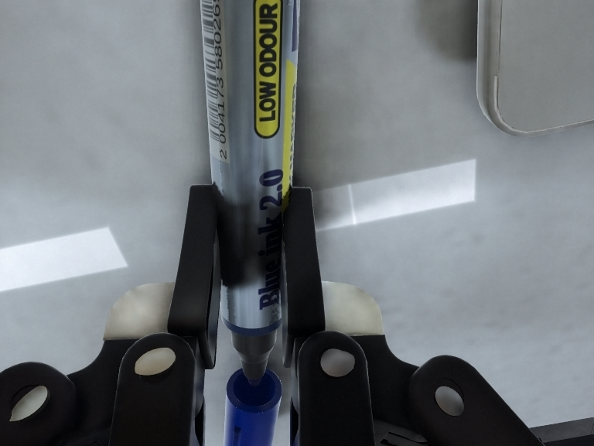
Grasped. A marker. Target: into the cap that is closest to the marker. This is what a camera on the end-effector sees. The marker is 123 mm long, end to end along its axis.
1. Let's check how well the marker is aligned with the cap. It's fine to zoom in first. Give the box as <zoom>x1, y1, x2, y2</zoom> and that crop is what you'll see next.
<zoom>200, 310, 320, 430</zoom>
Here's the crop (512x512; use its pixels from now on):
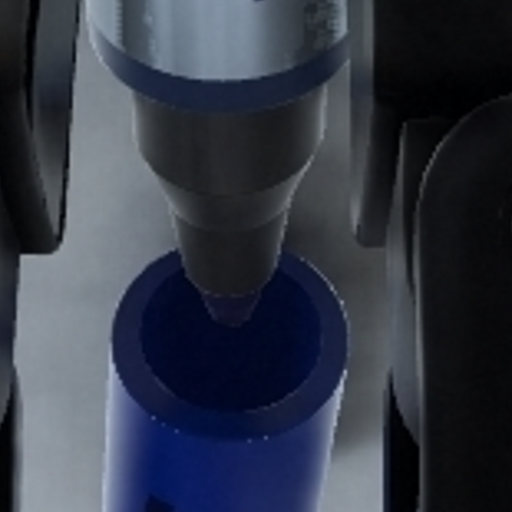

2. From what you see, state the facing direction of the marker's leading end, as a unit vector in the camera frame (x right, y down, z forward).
[-0.05, 0.85, 0.53]

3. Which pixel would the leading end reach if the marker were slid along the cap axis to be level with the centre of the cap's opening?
(230, 329)

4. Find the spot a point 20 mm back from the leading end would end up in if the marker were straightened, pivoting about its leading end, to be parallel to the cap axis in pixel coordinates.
(253, 132)

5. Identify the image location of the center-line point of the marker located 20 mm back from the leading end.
(229, 131)

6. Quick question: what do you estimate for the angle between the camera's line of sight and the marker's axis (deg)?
38 degrees

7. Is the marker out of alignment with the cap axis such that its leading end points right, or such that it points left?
right

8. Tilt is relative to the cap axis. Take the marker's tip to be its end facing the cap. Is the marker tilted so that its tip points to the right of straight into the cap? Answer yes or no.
yes

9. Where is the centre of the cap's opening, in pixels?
(231, 331)

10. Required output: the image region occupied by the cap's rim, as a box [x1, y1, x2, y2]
[139, 256, 322, 412]

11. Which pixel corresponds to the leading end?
(231, 320)
